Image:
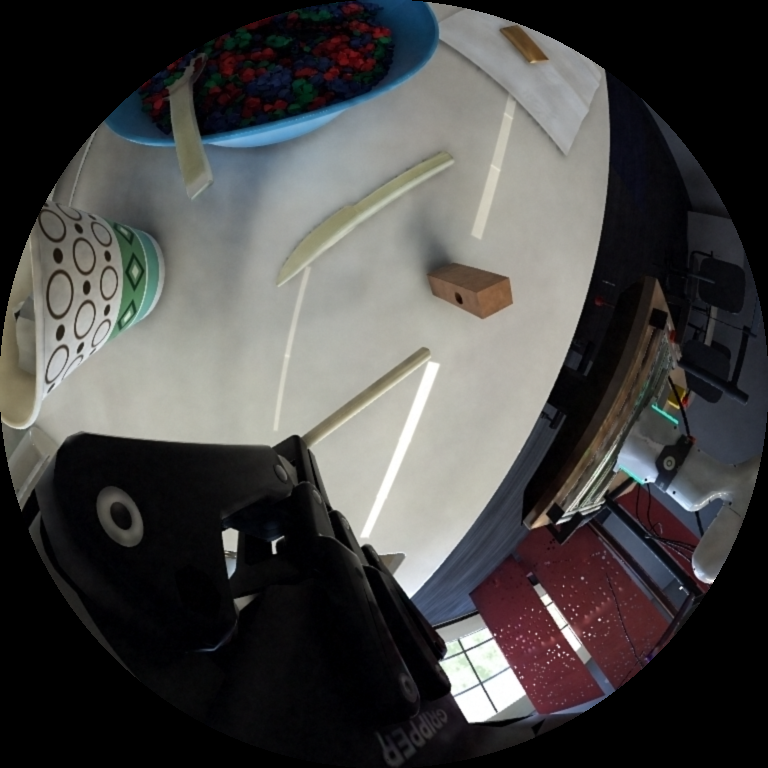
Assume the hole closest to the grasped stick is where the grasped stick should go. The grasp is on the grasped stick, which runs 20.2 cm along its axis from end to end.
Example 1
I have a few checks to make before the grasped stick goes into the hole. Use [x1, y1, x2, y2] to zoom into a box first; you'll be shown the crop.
[360, 240, 520, 400]
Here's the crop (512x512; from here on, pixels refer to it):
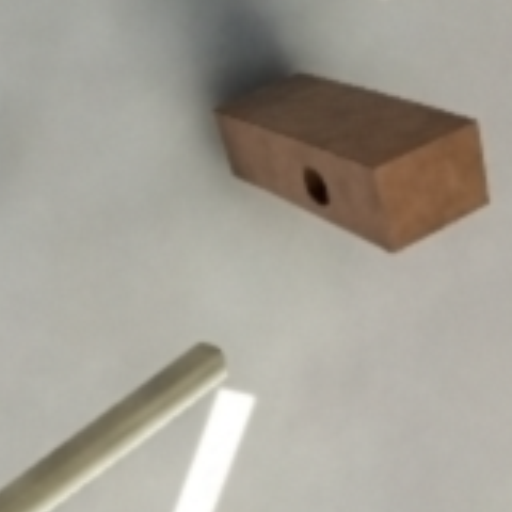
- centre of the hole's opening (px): (315, 186)
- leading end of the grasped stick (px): (215, 357)
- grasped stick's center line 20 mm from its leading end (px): (126, 424)
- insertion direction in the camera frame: [0.87, -0.48, 0.06]
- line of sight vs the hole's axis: 64°
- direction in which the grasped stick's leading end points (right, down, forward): [0.75, -0.57, 0.32]
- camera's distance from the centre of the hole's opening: 15.5 cm
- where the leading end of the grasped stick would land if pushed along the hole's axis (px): (369, 273)
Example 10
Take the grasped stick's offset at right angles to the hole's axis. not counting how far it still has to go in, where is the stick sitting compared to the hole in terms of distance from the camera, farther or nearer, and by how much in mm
nearer, 2.9 mm
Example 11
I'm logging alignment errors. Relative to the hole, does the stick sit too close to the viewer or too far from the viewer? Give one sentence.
It sits too close to the viewer.
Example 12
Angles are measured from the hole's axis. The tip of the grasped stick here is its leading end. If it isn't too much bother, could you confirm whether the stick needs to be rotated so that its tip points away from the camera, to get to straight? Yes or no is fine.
No
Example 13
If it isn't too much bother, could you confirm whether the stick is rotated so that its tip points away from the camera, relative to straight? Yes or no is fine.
Yes
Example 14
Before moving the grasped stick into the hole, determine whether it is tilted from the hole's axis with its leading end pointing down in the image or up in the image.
up
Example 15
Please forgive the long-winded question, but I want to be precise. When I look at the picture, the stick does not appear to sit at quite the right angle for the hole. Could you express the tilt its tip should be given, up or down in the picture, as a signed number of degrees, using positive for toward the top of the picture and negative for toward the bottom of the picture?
-6°
